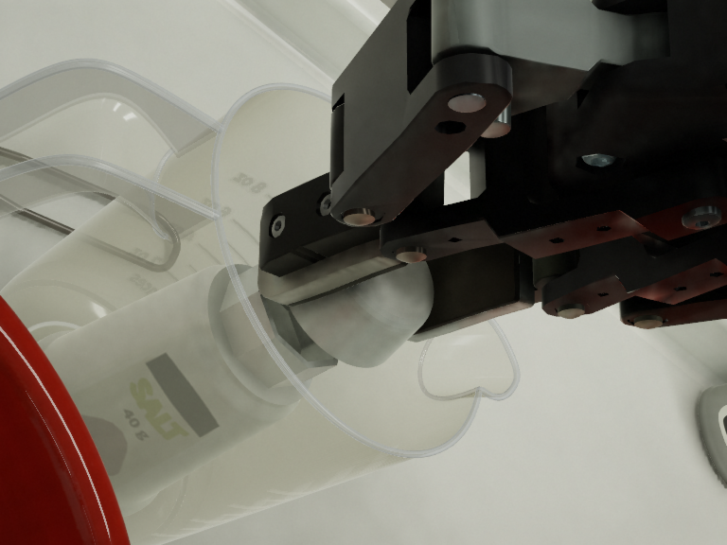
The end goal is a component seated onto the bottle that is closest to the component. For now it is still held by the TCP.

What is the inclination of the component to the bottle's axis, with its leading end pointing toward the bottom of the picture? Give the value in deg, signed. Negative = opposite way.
8
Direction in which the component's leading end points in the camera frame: [-0.66, 0.50, 0.56]
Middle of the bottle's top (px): (303, 311)
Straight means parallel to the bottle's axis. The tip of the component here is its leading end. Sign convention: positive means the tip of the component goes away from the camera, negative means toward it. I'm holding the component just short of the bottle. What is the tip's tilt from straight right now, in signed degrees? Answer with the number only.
3
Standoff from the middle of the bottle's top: 6 mm
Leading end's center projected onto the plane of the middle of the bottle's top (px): (317, 311)
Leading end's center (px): (338, 299)
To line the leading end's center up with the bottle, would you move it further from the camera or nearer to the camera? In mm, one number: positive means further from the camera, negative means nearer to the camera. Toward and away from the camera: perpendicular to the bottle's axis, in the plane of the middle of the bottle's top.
-5
